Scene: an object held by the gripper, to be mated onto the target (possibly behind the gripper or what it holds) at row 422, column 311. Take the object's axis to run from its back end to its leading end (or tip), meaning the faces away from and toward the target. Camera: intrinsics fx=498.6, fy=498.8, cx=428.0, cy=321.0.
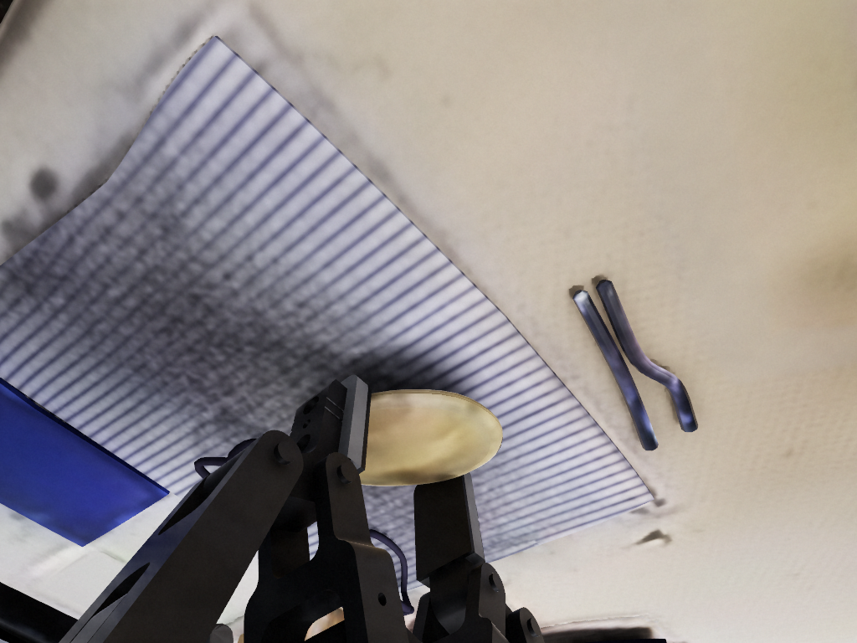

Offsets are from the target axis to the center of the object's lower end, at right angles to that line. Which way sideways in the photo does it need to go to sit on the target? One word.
left
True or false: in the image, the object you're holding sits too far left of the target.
False
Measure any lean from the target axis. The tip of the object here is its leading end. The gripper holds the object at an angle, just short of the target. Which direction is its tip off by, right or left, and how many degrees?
Right, 3 degrees
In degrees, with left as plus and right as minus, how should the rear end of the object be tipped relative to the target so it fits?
-3°
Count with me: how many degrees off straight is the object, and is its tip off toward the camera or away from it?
9 degrees, toward the camera.
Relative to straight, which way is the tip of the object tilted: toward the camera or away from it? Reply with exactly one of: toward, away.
toward
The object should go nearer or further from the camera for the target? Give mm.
Further, 17.8 mm.
